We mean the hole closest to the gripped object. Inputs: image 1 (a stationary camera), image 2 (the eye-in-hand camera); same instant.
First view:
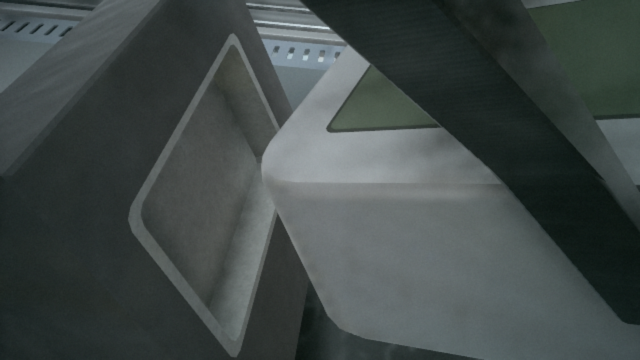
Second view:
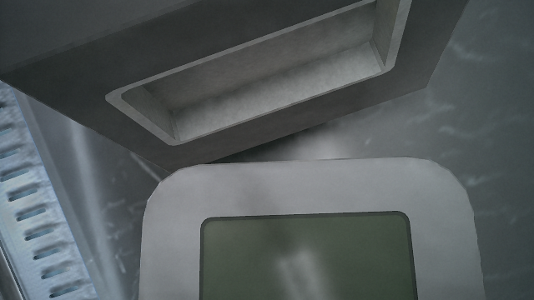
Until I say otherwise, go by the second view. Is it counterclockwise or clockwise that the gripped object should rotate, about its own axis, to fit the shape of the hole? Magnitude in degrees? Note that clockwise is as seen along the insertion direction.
4 degrees counterclockwise

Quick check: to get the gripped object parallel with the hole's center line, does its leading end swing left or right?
left

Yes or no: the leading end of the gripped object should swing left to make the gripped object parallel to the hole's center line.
yes
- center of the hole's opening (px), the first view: (234, 178)
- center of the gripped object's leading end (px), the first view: (341, 158)
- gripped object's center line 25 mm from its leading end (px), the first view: (437, 157)
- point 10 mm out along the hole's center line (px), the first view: (267, 171)
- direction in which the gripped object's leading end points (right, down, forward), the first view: [-0.86, 0.00, 0.51]
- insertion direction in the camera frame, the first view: [-0.94, 0.17, 0.31]
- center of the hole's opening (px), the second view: (269, 81)
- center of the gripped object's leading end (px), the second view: (302, 177)
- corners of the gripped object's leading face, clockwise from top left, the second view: (172, 163), (434, 151), (397, 188), (212, 195)
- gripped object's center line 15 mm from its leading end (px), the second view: (304, 232)
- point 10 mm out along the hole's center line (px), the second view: (279, 111)
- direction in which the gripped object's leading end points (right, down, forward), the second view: [-0.02, -0.96, 0.27]
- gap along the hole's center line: 0.031 m
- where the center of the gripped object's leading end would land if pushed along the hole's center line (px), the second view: (269, 81)
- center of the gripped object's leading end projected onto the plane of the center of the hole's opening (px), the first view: (235, 178)

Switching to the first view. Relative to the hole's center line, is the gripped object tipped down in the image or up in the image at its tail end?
down

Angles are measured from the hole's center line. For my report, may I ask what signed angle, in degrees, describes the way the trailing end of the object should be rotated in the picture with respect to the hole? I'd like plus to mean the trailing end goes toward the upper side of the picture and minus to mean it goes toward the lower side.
+8°
